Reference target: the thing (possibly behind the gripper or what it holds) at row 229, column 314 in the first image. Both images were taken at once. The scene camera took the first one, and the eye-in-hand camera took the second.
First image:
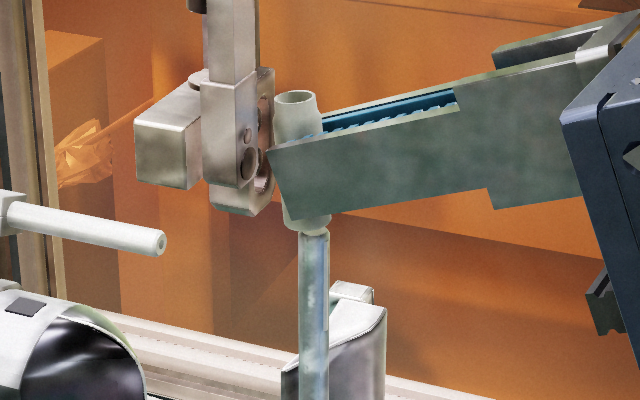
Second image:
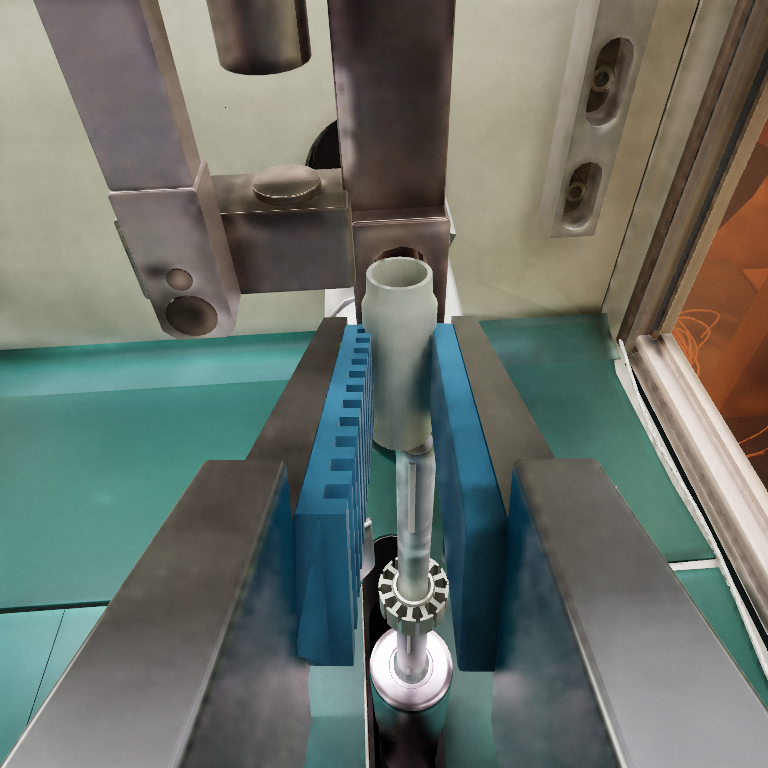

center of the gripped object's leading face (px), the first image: (307, 222)
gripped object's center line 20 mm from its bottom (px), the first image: (299, 141)
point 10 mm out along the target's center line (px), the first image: (314, 190)
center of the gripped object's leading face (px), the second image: (400, 428)
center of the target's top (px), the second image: (416, 440)
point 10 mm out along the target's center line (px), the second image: (417, 402)
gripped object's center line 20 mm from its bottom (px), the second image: (399, 334)
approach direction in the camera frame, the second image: [0.03, 0.69, 0.73]
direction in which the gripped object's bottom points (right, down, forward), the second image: [0.02, 0.76, 0.65]
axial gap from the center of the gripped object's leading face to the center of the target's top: 3.1 mm
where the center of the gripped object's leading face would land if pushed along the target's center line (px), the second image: (400, 439)
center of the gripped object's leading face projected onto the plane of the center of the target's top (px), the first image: (307, 234)
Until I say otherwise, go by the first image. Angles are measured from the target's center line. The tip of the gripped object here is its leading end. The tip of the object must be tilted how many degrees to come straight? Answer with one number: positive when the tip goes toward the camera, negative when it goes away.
-3°
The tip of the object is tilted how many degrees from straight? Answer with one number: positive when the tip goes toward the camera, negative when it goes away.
+3°
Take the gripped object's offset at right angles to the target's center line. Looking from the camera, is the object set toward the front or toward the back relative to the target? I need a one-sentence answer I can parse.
It is set toward the front.
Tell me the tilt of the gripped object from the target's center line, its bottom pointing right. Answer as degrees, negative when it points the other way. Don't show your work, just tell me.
6
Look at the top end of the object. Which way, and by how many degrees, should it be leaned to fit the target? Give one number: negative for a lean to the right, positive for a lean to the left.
-6°
